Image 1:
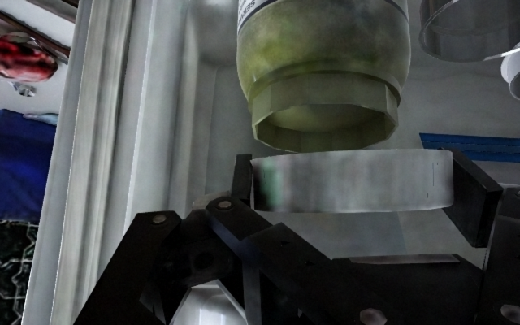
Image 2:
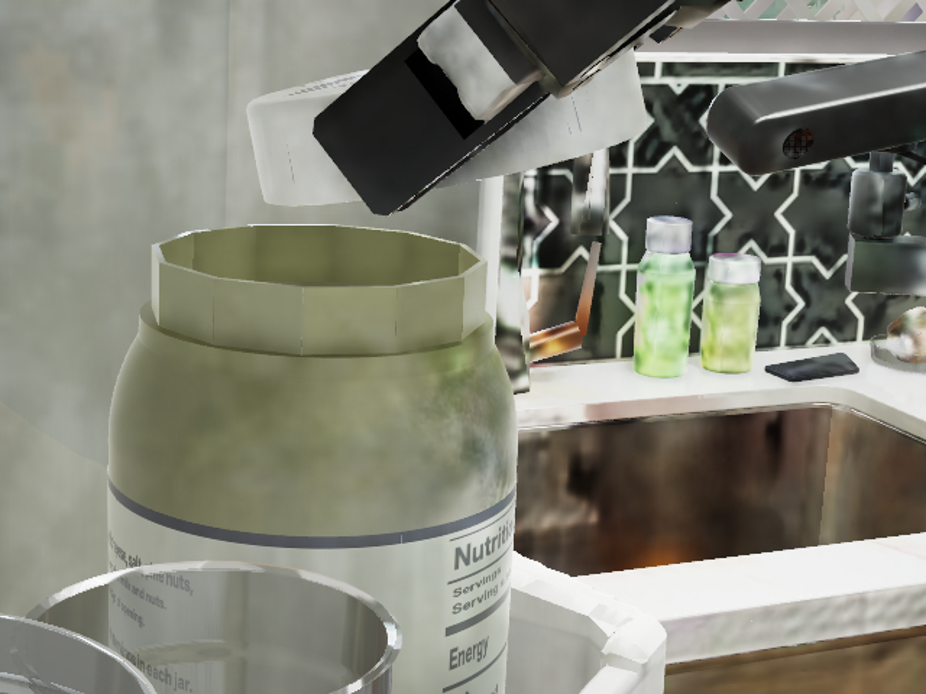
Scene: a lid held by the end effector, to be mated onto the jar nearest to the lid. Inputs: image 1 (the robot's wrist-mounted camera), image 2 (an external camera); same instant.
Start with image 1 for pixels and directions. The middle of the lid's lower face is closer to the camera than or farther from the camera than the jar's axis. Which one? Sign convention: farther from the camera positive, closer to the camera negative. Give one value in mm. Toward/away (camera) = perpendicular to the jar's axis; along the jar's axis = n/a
-28.8
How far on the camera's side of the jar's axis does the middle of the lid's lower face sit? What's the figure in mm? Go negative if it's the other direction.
28.8
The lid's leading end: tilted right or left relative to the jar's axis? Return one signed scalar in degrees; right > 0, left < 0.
-0.7
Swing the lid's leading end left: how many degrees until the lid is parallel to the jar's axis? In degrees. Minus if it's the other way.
-0.7
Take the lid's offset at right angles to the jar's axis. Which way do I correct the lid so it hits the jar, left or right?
left
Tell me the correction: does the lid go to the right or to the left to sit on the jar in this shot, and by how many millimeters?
To the left, 9.3 millimeters
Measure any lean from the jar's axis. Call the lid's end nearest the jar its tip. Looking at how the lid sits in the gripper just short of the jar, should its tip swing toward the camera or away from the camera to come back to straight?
Its tip should swing 12.8° away from the camera.
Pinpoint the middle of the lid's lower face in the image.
(345, 157)
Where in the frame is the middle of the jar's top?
(322, 133)
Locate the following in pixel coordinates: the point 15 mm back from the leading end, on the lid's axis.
(347, 196)
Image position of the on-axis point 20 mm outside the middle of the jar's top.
(323, 173)
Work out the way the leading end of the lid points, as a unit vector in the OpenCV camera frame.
[-0.03, -1.00, 0.06]
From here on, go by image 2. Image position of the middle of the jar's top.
(319, 251)
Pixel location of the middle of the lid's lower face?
(455, 161)
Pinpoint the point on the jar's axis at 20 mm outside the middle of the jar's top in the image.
(320, 154)
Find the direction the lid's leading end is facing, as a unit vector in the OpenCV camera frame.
[0.19, 0.96, 0.22]
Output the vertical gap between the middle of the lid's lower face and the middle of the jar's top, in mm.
21.2 mm
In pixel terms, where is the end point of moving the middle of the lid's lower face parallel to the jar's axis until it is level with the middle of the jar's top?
(451, 269)
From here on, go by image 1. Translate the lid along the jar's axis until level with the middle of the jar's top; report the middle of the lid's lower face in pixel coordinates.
(343, 107)
